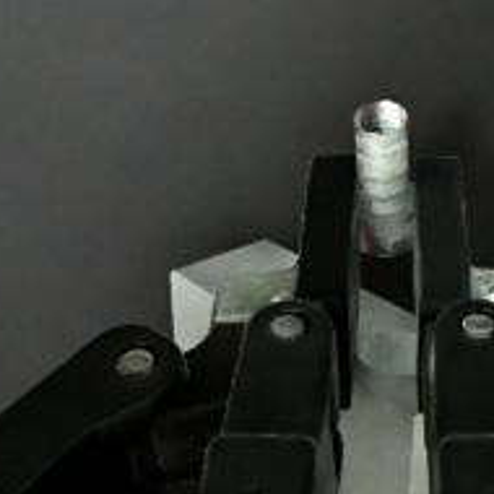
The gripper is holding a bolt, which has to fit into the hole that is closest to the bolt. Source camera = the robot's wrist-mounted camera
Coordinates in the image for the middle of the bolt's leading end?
(385, 232)
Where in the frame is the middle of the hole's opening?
(399, 352)
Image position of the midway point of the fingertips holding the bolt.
(385, 202)
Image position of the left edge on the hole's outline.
(357, 350)
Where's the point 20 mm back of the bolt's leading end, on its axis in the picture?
(381, 139)
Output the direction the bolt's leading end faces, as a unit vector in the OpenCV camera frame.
[0.04, 0.72, 0.70]
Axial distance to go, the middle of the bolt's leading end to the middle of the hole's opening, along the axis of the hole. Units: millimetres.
21.7 mm
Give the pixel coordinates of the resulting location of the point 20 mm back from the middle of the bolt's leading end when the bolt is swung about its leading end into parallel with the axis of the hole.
(390, 117)
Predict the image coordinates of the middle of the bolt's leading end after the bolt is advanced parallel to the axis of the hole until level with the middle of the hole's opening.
(380, 345)
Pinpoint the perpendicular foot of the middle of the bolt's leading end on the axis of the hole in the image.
(405, 238)
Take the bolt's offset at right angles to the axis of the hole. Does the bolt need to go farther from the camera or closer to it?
Closer to the camera, by 2.1 mm.
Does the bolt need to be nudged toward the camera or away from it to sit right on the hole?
Toward it
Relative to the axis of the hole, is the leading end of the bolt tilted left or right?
right
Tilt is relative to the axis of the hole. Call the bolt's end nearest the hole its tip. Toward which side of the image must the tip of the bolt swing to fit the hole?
Left
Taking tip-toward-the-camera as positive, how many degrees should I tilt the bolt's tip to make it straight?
20 degrees
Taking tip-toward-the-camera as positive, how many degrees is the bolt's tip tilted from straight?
-20 degrees
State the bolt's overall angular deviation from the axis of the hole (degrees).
21 degrees
